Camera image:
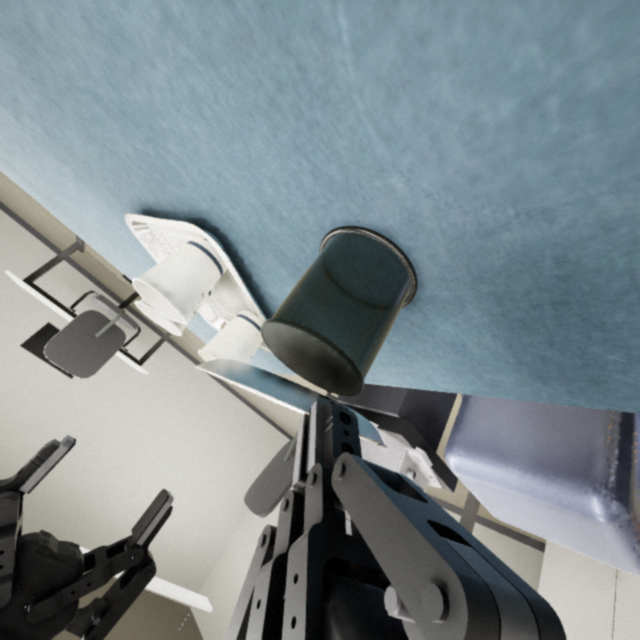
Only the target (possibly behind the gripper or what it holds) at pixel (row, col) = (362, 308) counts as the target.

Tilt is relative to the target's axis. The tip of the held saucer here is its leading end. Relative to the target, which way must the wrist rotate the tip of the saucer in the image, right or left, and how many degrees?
Right, 10 degrees
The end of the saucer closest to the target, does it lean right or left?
It leans left.
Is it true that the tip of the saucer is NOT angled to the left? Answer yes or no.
no
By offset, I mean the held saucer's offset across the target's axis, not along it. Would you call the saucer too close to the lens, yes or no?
No
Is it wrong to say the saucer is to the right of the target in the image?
No
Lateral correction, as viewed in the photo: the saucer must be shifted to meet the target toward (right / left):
Left
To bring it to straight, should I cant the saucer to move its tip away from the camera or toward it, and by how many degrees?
Tip away from the camera, 10°
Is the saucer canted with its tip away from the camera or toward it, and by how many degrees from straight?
Tip toward the camera, 10°
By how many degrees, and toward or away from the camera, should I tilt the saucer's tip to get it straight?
10 degrees, away from the camera.
